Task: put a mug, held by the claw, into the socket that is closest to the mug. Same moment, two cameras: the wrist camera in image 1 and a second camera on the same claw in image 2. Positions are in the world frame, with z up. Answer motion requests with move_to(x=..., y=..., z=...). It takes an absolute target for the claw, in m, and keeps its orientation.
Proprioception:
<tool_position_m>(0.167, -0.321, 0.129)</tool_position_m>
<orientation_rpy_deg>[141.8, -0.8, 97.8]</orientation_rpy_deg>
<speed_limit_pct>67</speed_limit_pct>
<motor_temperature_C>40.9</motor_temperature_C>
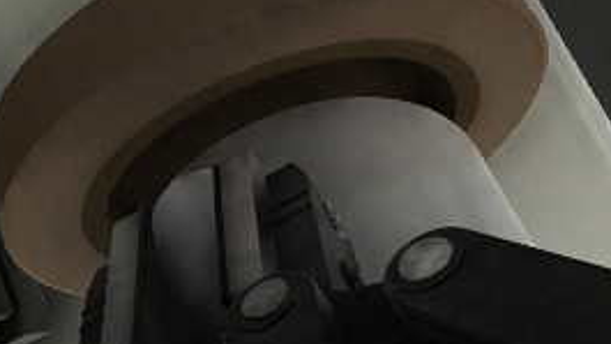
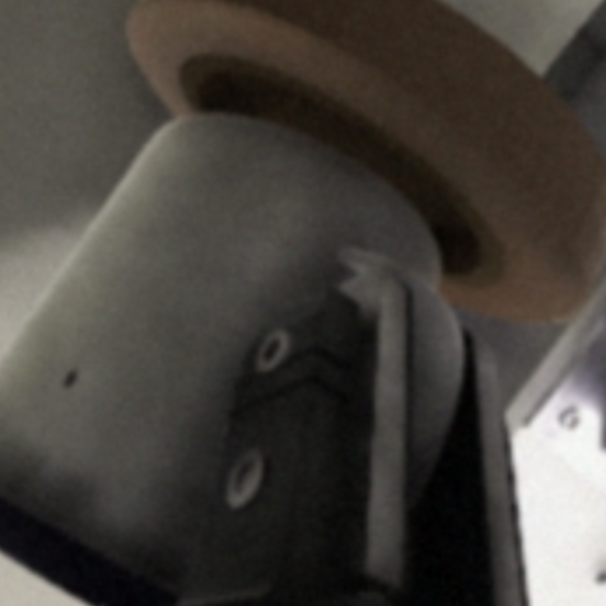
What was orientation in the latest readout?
[141.8, -0.8, 97.8]
